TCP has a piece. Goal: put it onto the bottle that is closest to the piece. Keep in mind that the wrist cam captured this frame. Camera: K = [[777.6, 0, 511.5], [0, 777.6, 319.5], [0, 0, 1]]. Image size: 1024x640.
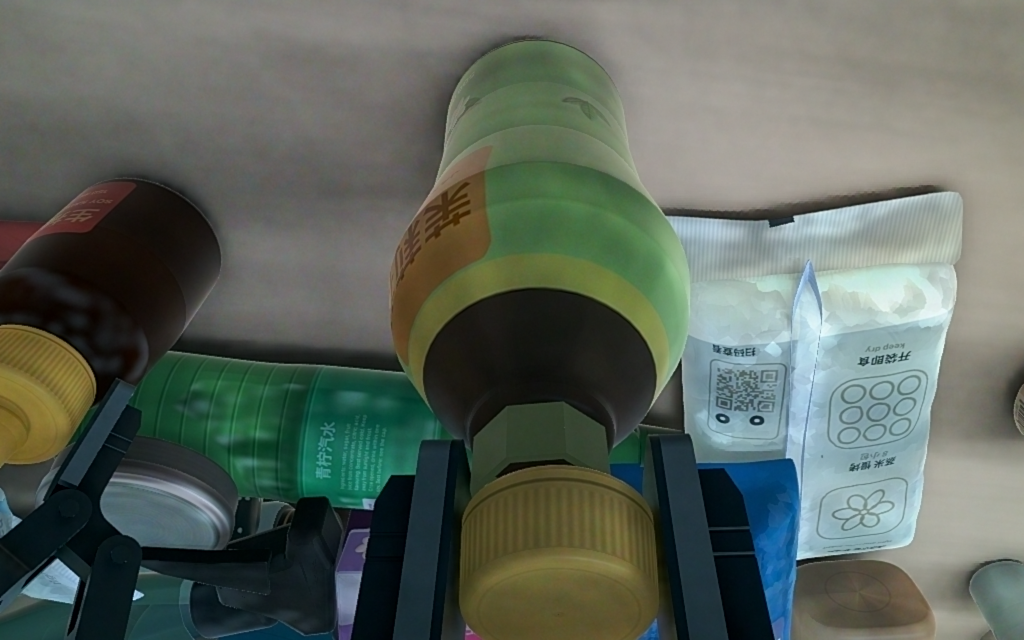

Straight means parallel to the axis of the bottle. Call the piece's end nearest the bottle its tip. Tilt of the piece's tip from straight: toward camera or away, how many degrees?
Toward, 4.2°

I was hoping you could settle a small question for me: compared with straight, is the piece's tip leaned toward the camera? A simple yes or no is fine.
Yes

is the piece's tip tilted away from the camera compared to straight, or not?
no

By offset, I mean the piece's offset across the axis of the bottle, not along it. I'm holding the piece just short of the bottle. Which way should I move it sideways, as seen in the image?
Left.

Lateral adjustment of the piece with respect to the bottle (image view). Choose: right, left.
Left

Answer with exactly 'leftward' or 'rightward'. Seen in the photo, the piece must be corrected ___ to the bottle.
leftward

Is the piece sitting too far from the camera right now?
No
